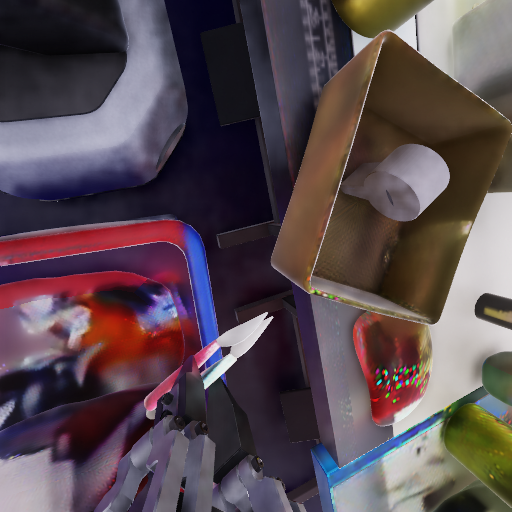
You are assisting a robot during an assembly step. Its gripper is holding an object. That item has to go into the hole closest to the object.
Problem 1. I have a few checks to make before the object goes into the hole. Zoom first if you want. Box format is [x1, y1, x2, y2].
[200, 140, 460, 400]
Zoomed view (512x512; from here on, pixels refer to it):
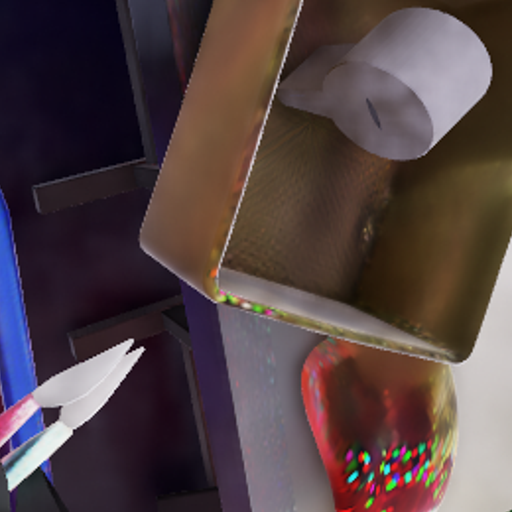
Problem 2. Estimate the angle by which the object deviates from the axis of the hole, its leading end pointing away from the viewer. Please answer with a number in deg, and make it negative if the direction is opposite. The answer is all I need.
-14.5
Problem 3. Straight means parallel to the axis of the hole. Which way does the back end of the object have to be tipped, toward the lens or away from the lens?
Toward the lens
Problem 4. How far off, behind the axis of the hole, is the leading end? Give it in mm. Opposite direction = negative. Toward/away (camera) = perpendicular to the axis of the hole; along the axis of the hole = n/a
4.6
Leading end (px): (138,343)
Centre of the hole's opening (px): (373,113)
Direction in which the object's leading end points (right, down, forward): [0.74, -0.66, -0.13]
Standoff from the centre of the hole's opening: 106.5 mm
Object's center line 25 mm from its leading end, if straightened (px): (79,402)
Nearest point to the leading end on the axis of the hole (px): (139,344)
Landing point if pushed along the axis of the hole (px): (366,119)
